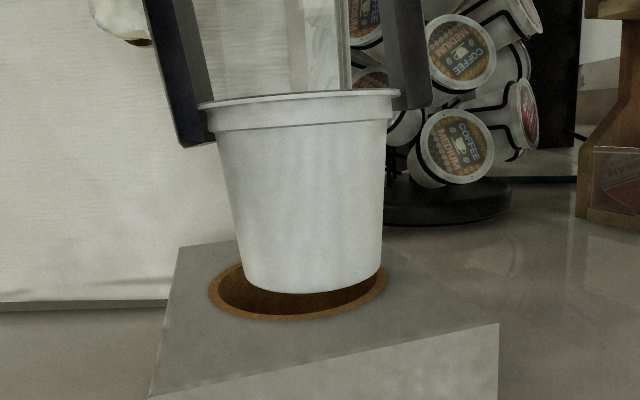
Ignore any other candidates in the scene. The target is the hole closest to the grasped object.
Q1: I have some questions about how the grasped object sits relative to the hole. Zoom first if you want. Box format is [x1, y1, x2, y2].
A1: [60, 0, 450, 390]
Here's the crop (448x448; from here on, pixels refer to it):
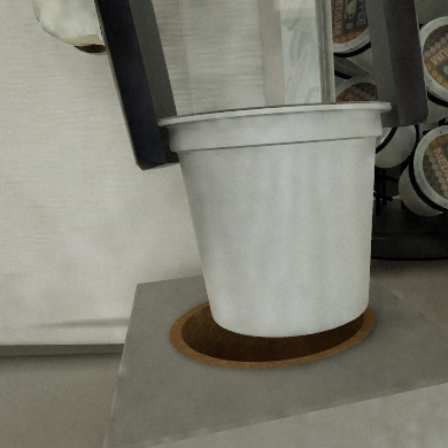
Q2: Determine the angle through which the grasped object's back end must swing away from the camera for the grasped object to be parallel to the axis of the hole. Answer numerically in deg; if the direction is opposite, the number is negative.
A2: -1
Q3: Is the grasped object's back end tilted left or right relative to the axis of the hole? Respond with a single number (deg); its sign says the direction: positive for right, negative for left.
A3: -1
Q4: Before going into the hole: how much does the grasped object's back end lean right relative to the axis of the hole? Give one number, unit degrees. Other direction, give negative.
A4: -1
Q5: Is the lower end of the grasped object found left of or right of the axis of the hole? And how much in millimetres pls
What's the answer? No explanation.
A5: Right, 4.3 mm
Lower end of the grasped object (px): (290, 307)
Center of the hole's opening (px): (273, 319)
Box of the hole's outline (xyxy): [181, 289, 363, 361]
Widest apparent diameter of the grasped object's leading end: 156 px
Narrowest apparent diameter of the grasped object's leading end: 54 px
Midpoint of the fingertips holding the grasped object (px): (283, 157)
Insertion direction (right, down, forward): [0.06, 0.98, 0.20]
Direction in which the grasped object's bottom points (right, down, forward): [0.07, 0.98, 0.18]
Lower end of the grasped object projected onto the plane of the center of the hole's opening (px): (291, 319)
